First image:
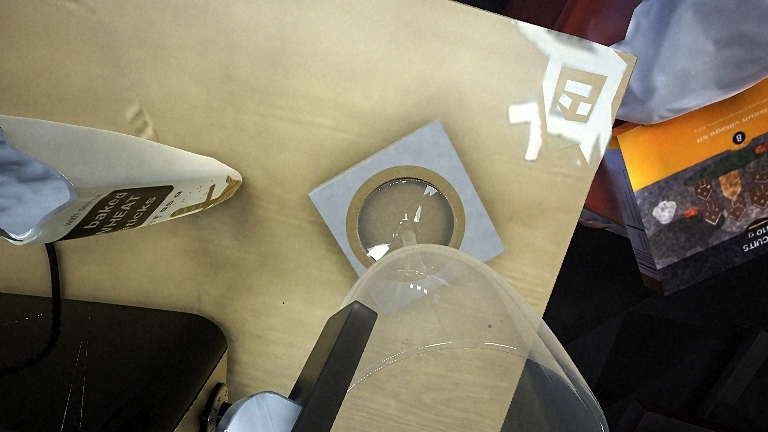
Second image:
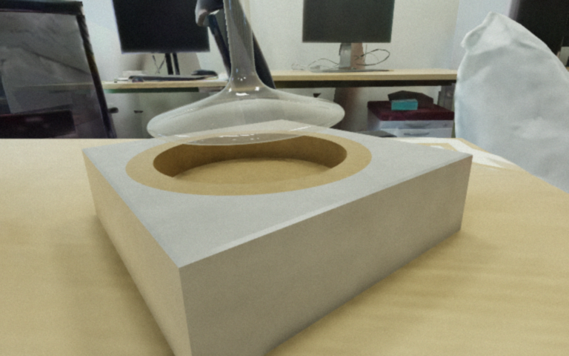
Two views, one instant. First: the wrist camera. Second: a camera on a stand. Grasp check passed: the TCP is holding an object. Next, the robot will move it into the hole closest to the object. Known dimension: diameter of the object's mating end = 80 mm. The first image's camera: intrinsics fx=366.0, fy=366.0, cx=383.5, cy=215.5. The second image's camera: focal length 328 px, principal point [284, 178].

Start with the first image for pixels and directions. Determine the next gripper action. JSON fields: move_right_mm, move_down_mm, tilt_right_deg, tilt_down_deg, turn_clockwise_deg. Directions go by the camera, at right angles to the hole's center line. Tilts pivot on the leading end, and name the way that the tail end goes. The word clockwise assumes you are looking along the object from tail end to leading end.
{"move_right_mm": 0.9, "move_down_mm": 1.0, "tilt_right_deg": 2, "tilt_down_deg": -3, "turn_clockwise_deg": 0}
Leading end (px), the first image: [406, 228]
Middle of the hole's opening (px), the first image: [406, 225]
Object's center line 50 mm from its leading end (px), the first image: [411, 251]
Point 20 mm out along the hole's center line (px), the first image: [408, 231]
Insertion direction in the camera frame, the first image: [-0.04, -0.21, 0.98]
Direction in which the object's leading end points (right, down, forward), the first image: [0.00, -0.27, 0.96]
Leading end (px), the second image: [248, 117]
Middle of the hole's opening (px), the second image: [252, 151]
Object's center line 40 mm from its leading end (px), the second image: [237, 11]
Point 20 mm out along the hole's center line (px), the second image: [249, 104]
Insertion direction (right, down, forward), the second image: [0.02, 0.95, 0.33]
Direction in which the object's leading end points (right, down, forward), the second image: [0.06, 0.92, 0.39]
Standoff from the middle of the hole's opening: 14.6 mm
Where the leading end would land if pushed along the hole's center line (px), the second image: [250, 151]
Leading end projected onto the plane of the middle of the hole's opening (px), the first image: [405, 224]
